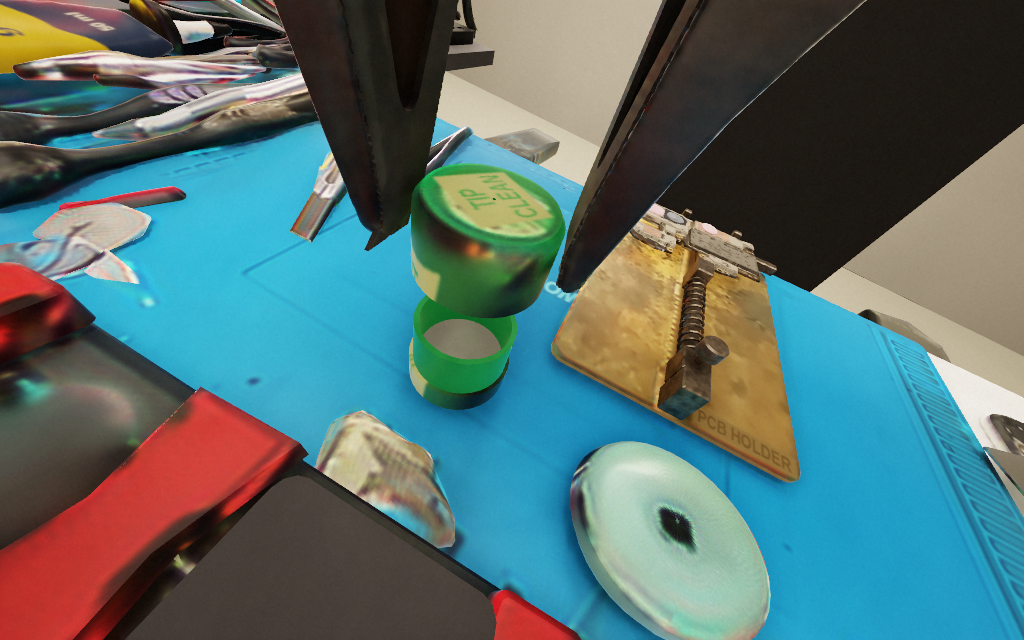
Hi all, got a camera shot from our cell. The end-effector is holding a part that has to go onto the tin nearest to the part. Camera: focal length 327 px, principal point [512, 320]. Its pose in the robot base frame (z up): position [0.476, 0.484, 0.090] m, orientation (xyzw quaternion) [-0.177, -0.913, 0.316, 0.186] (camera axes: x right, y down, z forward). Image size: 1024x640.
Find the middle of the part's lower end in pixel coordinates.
[480, 267]
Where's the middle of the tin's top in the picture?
[467, 320]
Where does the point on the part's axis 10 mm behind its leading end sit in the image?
[487, 230]
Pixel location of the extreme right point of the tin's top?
[517, 330]
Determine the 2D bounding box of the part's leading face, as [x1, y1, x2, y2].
[411, 226, 543, 318]
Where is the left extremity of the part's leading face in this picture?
[413, 252]
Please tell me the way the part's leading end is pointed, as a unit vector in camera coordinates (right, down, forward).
[-0.23, 0.63, 0.75]
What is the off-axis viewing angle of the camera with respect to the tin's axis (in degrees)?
40.9
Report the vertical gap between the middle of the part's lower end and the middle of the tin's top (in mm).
15
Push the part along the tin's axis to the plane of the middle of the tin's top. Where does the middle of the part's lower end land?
[470, 311]
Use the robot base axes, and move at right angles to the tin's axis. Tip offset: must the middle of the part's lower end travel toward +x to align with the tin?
Yes
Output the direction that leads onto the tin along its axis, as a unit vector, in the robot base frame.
[0.00, 0.00, -1.00]
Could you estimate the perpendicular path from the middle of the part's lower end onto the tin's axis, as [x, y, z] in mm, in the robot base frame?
[2.0, 2.5, 0.0]
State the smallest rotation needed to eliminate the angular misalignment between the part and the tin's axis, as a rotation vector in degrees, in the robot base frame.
[1, -1, 0]
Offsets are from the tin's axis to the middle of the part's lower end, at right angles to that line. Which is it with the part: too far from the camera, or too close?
Too far from the camera, 3 mm.
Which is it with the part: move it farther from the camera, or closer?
Move it closer to the camera, 3 mm.
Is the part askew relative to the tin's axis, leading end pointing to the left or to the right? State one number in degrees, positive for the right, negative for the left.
0.0
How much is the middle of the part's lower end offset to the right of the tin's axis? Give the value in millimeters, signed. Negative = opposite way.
0
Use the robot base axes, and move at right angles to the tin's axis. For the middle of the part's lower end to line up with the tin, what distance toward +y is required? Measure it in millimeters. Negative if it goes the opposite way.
2
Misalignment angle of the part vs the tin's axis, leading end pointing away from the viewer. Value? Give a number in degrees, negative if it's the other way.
1.3
